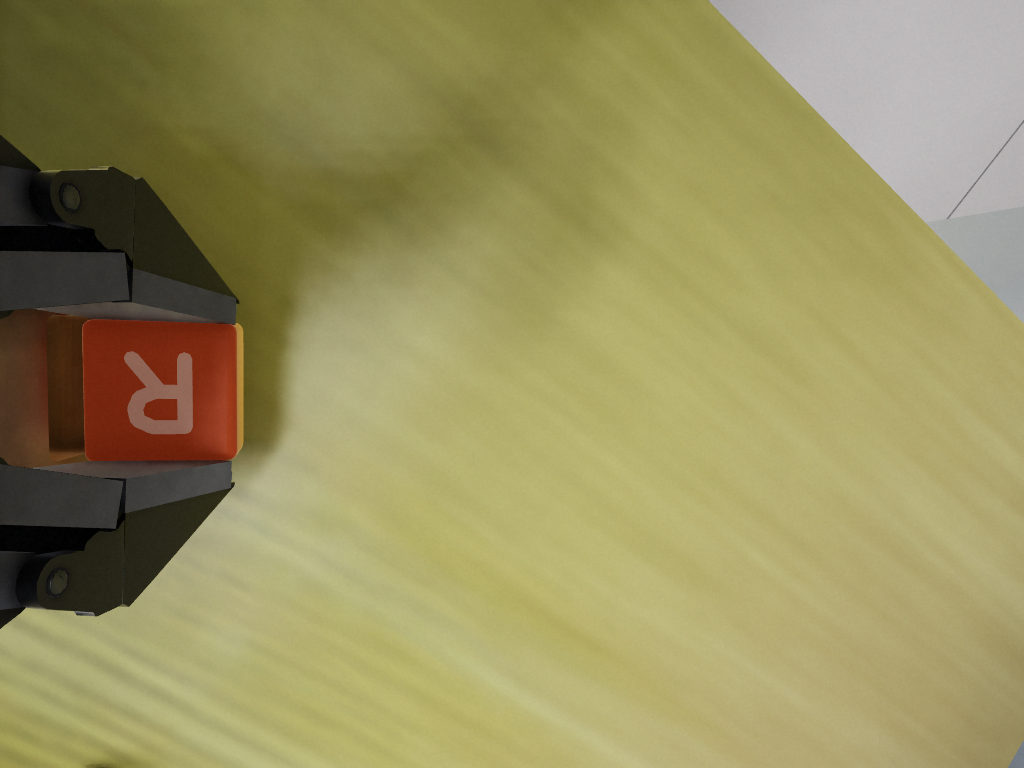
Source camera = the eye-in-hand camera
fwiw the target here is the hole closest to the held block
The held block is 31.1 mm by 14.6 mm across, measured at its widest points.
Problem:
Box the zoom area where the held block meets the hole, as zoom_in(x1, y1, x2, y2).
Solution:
zoom_in(0, 190, 300, 490)
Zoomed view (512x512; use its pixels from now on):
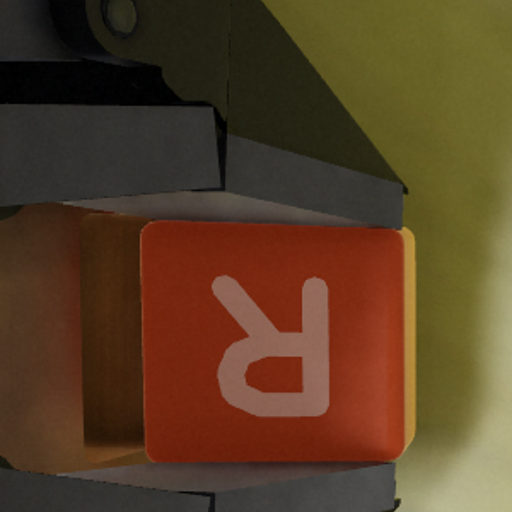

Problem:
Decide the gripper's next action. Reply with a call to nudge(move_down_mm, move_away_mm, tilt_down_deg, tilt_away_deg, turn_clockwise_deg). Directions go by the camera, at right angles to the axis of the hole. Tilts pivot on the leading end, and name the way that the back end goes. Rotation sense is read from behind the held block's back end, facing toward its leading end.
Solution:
nudge(-0.3, 3.3, 1, -15, 2)

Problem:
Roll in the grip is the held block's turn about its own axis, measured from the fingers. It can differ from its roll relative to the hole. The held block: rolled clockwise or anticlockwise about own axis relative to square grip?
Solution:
anticlockwise

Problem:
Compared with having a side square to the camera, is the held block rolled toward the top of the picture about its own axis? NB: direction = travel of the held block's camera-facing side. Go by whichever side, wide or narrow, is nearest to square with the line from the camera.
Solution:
no
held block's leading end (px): [156, 338]
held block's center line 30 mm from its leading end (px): [401, 341]
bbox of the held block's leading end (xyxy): [134, 219, 176, 466]
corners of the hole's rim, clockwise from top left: [78, 212], [155, 215], [159, 445], [84, 466]
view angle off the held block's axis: 73 degrees
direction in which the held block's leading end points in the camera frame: [-0.97, -0.01, -0.24]
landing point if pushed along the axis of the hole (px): [104, 337]
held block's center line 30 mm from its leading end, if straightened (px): [385, 345]
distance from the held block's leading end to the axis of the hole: 3.3 mm
